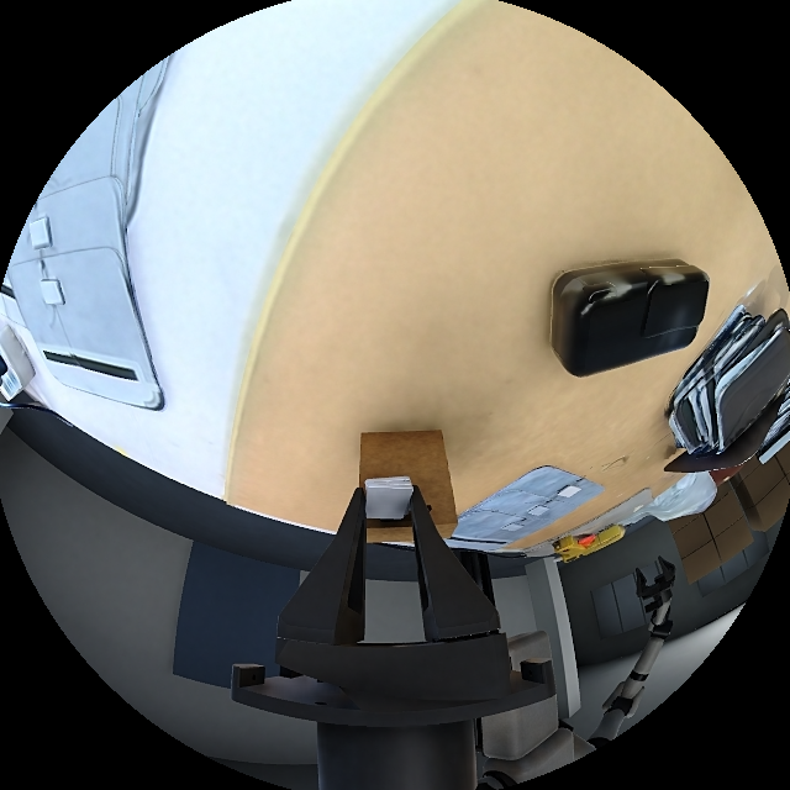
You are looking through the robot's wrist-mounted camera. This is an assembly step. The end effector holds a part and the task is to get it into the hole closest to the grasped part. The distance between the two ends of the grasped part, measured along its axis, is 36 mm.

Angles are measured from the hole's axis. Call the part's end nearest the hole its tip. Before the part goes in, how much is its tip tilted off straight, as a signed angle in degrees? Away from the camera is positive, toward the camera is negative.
-3°
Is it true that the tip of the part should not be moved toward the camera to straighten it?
Yes
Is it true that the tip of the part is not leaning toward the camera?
No
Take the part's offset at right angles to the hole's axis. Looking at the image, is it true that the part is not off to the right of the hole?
Yes
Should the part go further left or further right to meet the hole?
right
